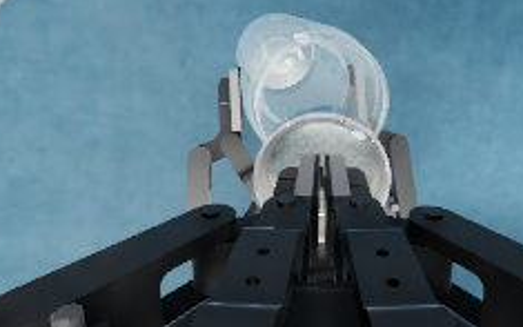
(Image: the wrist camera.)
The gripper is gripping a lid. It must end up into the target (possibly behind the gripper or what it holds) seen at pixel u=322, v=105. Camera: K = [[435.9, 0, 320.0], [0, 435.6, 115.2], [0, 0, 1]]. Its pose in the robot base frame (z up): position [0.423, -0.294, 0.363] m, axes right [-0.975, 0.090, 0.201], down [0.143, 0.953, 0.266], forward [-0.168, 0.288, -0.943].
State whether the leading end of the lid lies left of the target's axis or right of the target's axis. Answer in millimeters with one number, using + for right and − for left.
-3.5
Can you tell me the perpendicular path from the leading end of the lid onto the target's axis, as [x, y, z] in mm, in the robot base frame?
[-5.2, -19.1, 0.0]
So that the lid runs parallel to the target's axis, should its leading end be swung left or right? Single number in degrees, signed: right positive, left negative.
-12
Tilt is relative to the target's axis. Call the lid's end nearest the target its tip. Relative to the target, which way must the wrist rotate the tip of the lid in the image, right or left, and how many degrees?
Left, 12 degrees
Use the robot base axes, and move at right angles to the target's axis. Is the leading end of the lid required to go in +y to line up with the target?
No
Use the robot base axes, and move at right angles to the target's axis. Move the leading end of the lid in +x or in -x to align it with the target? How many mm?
-x, 5.2 mm
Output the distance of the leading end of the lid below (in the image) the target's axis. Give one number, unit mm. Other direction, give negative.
19.5
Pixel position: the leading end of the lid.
(322, 159)
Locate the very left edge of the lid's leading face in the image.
(265, 159)
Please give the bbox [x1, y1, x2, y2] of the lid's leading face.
[265, 104, 379, 211]
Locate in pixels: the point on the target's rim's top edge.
(323, 42)
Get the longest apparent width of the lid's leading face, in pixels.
114 px
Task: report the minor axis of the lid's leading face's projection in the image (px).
107 px
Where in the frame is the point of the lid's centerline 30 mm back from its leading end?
(321, 189)
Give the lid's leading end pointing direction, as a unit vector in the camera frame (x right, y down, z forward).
[0.01, -0.25, 0.97]
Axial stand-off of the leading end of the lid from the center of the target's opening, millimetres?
Unclear at this size: probably 5 to 25 mm. A closer look would settle it.
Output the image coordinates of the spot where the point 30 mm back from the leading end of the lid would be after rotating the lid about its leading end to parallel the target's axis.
(339, 190)
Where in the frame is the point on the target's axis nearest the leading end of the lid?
(330, 114)
